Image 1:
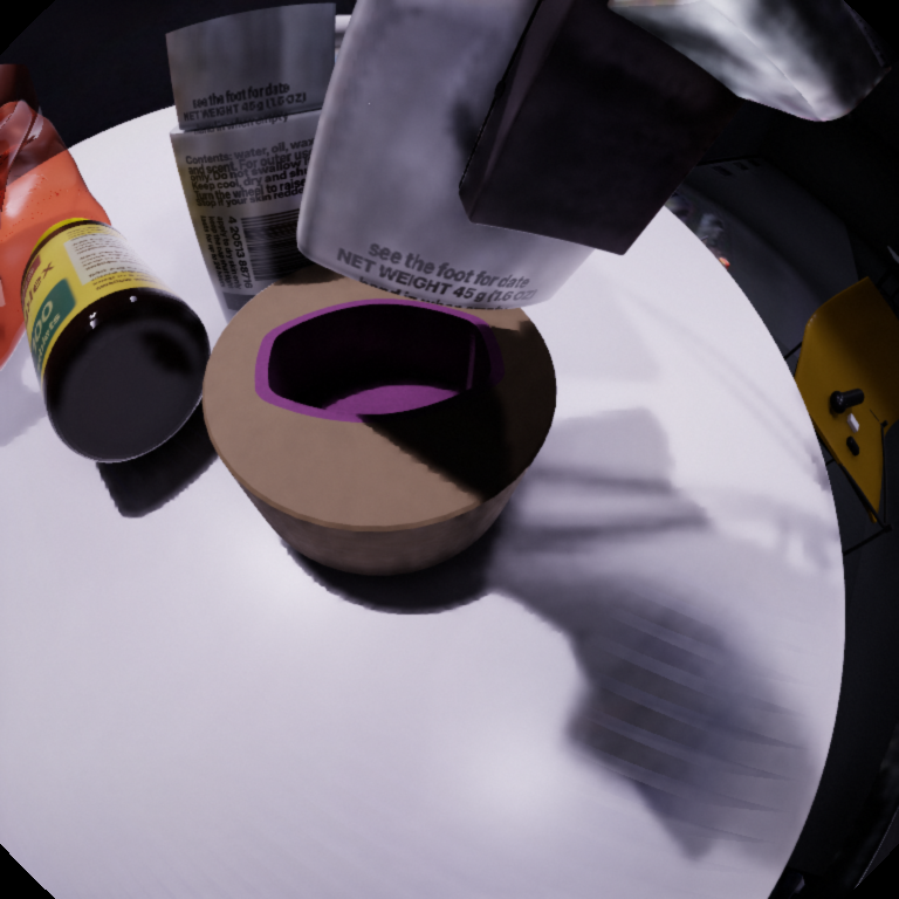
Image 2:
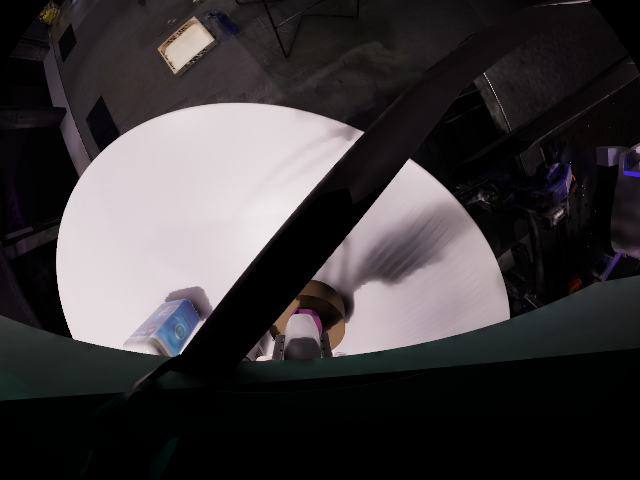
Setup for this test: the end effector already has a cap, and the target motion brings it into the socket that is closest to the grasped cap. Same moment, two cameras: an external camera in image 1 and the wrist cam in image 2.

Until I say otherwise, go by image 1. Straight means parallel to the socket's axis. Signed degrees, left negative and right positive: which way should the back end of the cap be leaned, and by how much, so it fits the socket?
-14°
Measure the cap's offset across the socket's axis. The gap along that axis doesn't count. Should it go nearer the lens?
Yes
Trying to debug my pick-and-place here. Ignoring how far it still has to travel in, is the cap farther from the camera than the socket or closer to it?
Farther
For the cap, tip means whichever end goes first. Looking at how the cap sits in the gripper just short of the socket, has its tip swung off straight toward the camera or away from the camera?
Its tip has swung 7° away from the camera.
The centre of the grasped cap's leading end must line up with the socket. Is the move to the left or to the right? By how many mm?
9.4 mm left
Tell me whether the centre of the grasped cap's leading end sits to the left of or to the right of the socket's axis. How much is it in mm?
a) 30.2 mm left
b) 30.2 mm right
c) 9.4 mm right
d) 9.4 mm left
c
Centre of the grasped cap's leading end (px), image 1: (435,242)
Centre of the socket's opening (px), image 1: (378,352)
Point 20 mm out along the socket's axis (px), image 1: (378,275)
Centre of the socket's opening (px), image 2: (306,328)
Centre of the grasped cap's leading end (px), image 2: (301,337)
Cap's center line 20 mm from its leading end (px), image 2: (302,348)
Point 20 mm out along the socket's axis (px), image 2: (304,341)
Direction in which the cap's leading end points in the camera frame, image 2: [-0.10, -0.06, 0.99]
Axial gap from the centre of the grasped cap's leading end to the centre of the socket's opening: 26.2 mm
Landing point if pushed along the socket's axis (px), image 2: (304,321)
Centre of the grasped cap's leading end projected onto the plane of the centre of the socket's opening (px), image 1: (423,346)
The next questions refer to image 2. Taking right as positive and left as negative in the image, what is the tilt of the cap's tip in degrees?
-6°
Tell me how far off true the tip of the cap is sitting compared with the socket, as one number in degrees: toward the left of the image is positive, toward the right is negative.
6°
